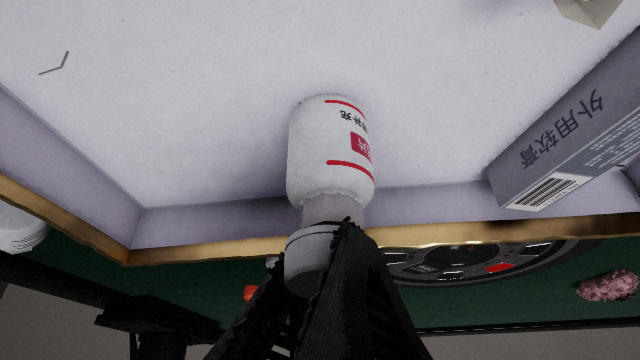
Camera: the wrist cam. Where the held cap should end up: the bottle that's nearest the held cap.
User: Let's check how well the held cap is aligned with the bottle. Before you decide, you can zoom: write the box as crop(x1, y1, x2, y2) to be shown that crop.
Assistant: crop(250, 160, 410, 320)
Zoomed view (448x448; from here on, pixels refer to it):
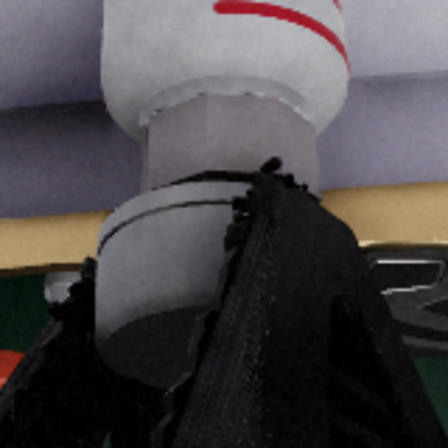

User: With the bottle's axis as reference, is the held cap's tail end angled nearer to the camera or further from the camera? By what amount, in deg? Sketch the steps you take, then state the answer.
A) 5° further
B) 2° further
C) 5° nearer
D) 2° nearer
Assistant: If it were straight, the held cap would be seen about 67° from end-on
It's seen about 62° from end-on
Its tail end leans 67 - 62 = 5° nearer to the camera, so its leading end points further from the camera
=> C
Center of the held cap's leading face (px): (210, 239)
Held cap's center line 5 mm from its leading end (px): (211, 274)
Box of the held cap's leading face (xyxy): [97, 179, 323, 289]
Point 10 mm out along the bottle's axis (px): (232, 284)
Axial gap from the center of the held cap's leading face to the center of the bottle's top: 3.2 mm
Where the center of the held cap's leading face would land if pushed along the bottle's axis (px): (210, 217)
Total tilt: 6°
